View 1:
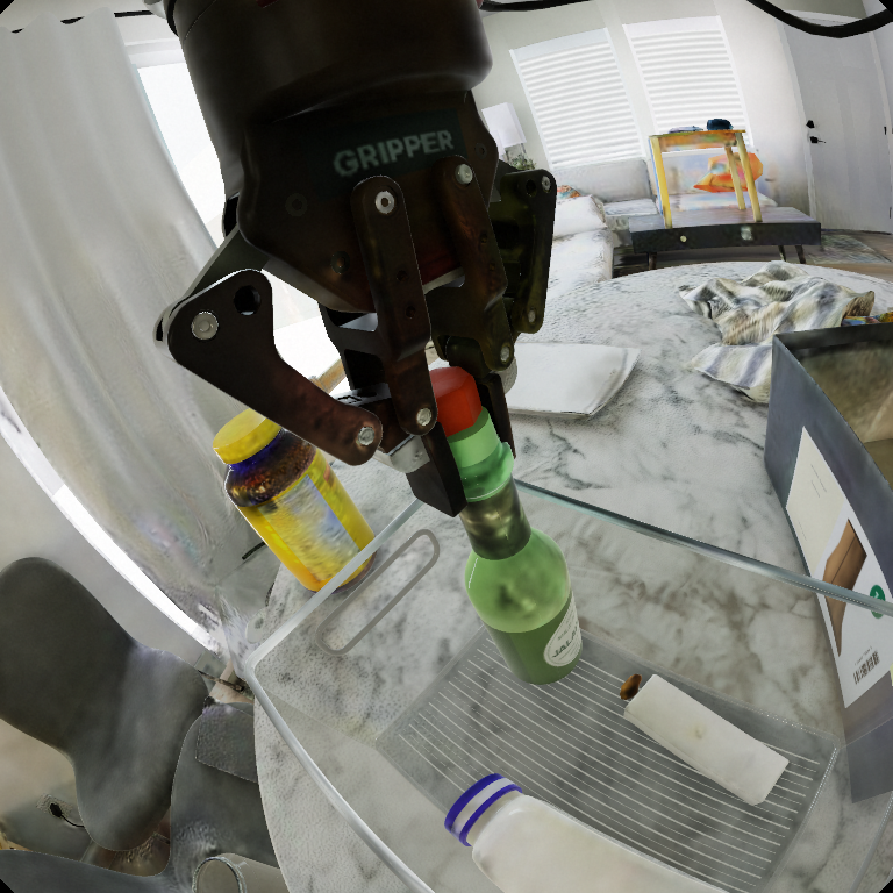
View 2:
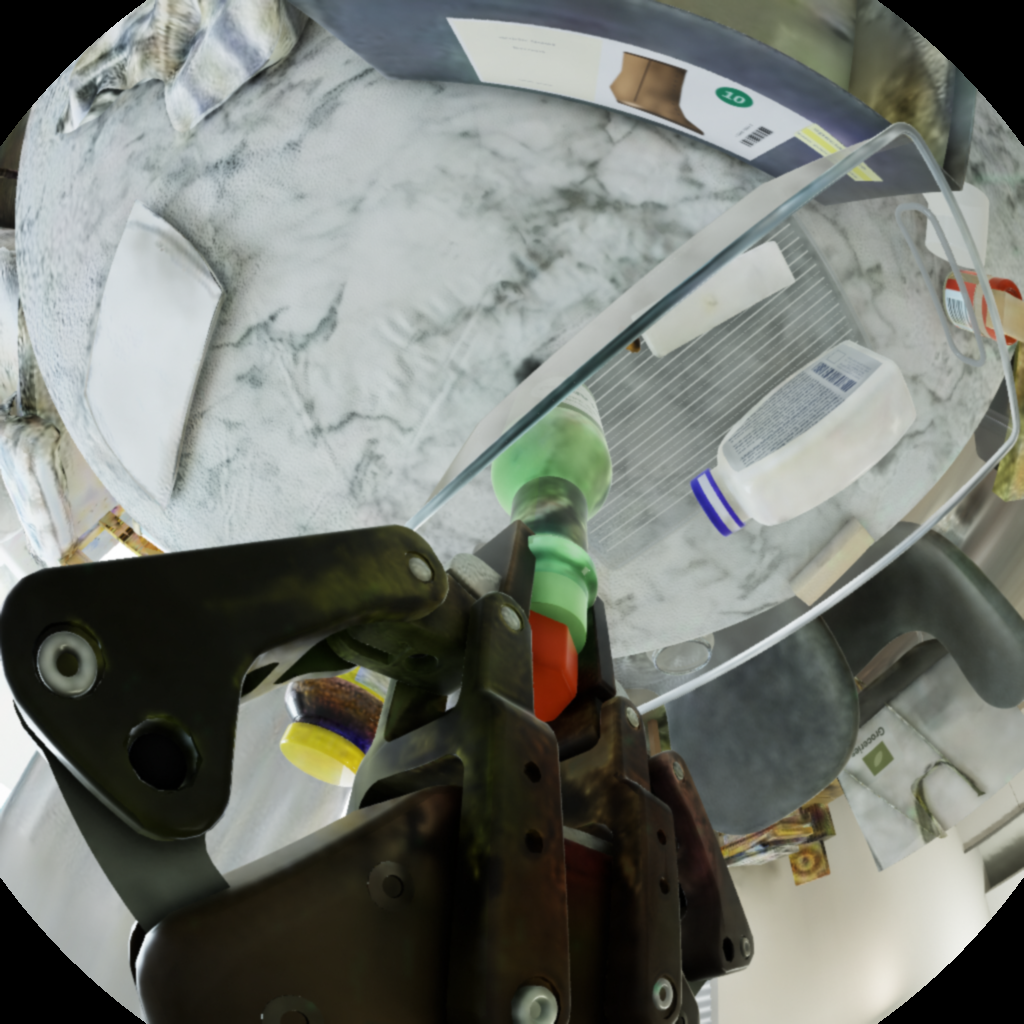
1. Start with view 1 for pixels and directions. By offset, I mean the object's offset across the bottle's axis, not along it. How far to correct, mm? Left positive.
-2.7 mm
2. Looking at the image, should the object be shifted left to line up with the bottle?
No
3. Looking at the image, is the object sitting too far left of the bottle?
Yes
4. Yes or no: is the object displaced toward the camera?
No
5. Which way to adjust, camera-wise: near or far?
Near.
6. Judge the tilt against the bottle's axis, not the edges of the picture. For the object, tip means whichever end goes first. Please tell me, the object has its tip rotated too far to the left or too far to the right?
Too far to the left.
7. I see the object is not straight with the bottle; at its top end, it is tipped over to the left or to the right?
It is tipped to the right.
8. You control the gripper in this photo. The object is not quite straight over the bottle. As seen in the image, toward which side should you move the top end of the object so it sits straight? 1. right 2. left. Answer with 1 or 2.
2
